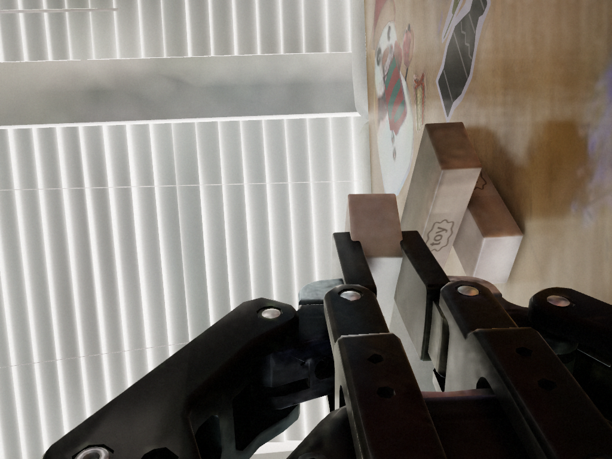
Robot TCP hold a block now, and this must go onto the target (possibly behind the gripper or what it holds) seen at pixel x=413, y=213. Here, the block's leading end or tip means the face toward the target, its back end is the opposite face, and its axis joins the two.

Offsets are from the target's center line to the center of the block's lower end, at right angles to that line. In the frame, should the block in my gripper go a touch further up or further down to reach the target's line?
up
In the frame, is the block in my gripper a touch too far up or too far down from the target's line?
down
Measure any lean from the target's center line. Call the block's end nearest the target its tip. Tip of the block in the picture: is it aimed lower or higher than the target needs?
lower
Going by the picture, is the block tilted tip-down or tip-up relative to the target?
tip-down
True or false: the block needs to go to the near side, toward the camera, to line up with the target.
False
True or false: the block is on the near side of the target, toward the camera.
True
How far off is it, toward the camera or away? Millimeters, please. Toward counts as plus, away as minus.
+35.3 mm
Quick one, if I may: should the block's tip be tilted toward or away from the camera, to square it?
Away
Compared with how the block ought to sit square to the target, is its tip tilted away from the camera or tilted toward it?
Toward it
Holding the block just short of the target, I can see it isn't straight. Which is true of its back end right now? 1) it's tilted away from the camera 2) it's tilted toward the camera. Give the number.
1
